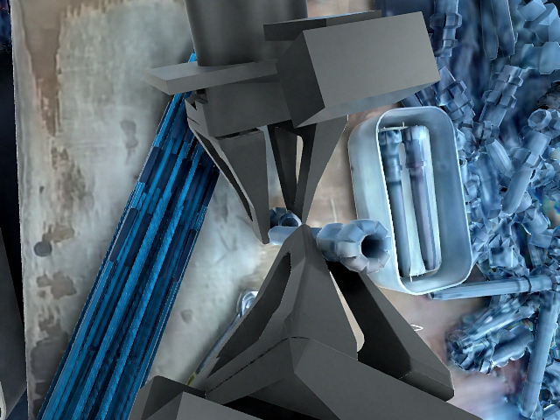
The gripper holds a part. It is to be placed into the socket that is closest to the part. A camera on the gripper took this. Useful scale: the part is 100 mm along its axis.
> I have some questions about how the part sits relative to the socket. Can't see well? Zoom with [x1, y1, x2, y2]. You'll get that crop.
[230, 170, 330, 270]
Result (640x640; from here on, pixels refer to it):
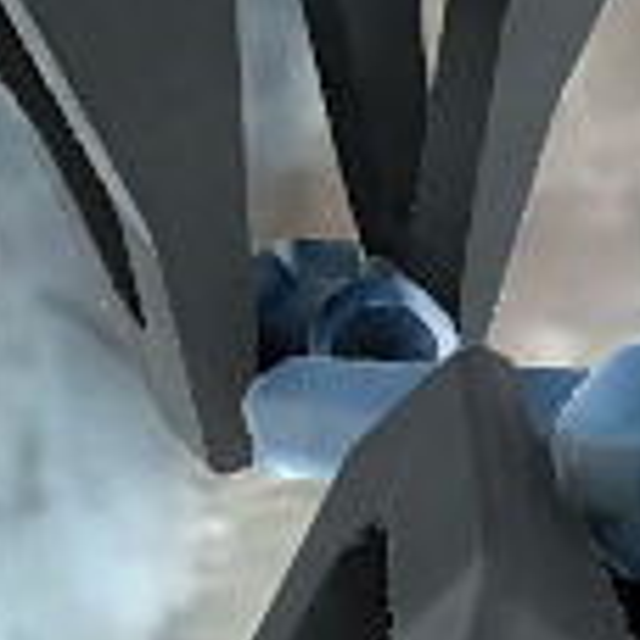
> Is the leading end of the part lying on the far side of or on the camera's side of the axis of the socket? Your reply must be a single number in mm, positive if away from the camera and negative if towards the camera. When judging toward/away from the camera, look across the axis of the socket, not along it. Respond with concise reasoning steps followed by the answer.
Leading end at (280, 409), socket at (383, 360)
Gap along the axis ≈ 1.4 mm
Pushed straight in, it lands at (275, 409)
Its miss has a component of 106.2 px towards the camera
Scale that way ≈ 10.85 px/mm
Offset = 106.2 / 10.85 = 9.8 mm
Answer: -9.8
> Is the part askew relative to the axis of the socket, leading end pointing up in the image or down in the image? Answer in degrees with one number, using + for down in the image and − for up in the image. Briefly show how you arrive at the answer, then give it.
Leading end at (280, 409)
50 mm back along its center line: (512, 436)
If it were straight, that would be at (516, 424)
The difference has a component of 12.1 px down in the image
At about 14.65 px/mm, that's 12.1 / 14.65 = 0.8 mm
Its back end leans asin(0.8 / 50) = 1° that way, so its leading end points up in the image
Answer: -1
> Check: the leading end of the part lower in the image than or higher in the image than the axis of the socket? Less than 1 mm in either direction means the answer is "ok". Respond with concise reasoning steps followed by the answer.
Leading end at (280, 409), socket at (383, 360)
Gap along the axis ≈ 1.4 mm
Pushed straight in, it lands at (275, 409)
Its miss has a component of 52.2 px down in the image
Scale that way ≈ 11.44 px/mm
Offset = 52.2 / 11.44 = 4.6 mm
Answer: Lower
